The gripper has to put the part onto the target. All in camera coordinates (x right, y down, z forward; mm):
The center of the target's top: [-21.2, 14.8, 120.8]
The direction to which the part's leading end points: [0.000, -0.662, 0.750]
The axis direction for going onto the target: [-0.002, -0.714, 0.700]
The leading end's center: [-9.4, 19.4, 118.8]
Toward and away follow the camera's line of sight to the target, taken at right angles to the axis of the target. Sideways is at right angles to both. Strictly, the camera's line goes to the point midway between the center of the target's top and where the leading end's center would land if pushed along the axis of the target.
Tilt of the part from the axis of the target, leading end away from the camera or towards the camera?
away

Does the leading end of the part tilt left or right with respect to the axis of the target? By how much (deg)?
0.7° right

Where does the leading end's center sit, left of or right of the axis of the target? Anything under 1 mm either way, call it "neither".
right
